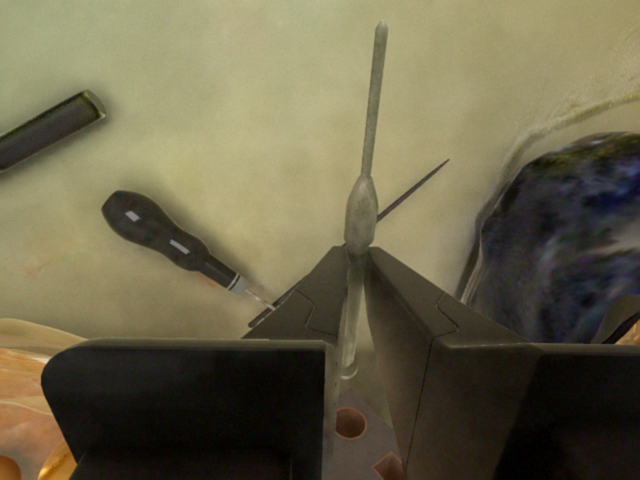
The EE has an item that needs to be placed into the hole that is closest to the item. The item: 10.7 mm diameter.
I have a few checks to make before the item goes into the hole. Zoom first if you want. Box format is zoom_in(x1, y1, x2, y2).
zoom_in(240, 230, 450, 440)
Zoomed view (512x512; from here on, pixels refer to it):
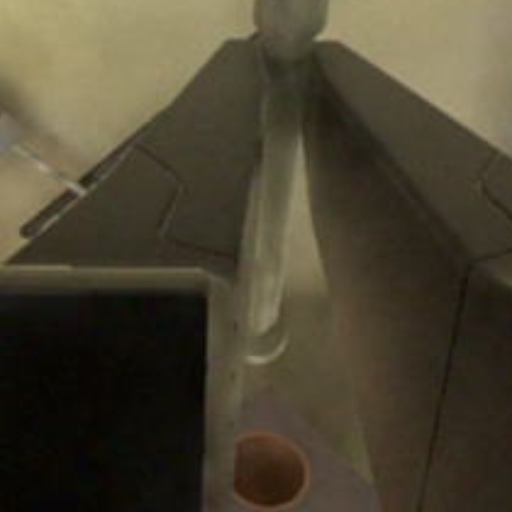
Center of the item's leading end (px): (253, 339)
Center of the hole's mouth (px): (264, 469)
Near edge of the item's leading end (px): (249, 368)
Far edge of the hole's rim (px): (268, 435)
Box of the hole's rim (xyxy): [224, 435, 305, 506]
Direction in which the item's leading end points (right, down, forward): [-0.01, 0.76, 0.65]
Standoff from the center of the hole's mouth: 28.4 mm
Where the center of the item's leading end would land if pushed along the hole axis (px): (240, 457)

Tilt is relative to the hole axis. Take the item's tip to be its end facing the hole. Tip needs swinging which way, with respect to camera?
Toward the camera.

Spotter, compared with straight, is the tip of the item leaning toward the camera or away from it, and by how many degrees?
Away from the camera, 15.6°

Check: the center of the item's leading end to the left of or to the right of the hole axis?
Left
